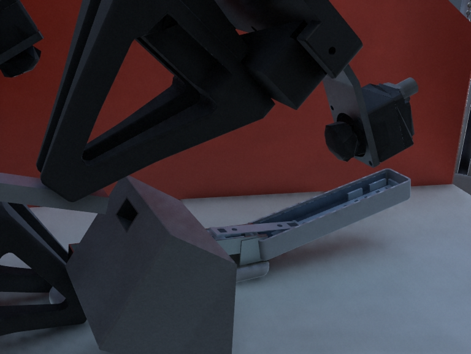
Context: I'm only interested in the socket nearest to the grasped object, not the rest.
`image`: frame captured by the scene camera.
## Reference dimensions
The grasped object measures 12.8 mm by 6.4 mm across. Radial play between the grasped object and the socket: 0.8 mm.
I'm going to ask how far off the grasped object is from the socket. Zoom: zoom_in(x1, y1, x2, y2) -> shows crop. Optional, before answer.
zoom_in(0, 110, 220, 330)
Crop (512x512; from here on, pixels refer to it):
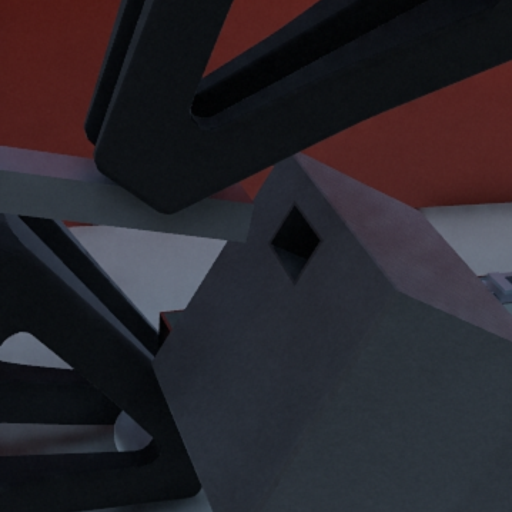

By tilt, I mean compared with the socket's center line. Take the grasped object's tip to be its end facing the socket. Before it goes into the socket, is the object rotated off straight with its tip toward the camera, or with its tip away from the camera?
It's rotated with its tip toward the camera.

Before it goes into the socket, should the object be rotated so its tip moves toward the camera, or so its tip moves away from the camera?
It should be rotated so its tip moves away from the camera.

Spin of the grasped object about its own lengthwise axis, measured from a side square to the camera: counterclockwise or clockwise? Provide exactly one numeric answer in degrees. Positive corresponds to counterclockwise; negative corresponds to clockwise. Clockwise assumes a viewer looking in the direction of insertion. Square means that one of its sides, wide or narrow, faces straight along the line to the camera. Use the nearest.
-17

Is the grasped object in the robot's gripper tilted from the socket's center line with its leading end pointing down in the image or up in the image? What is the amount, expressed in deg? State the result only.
up, 16°

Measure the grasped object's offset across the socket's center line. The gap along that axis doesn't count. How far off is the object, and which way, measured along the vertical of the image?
1 mm toward the top

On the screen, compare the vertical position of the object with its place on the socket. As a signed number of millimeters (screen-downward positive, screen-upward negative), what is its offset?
-1 mm

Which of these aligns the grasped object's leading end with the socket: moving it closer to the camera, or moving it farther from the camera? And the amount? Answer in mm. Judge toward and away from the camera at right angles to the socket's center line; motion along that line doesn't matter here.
farther, 2 mm

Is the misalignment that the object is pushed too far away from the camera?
No

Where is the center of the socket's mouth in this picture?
(294, 242)

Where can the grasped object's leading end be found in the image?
(241, 210)

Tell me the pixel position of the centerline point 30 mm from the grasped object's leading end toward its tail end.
(46, 184)

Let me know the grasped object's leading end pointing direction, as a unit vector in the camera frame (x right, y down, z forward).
[0.88, 0.15, 0.45]

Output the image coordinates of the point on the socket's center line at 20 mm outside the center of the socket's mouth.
(190, 195)

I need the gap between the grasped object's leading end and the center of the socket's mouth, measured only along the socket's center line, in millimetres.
12 mm

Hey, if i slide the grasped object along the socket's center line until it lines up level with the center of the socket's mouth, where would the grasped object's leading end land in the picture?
(303, 238)
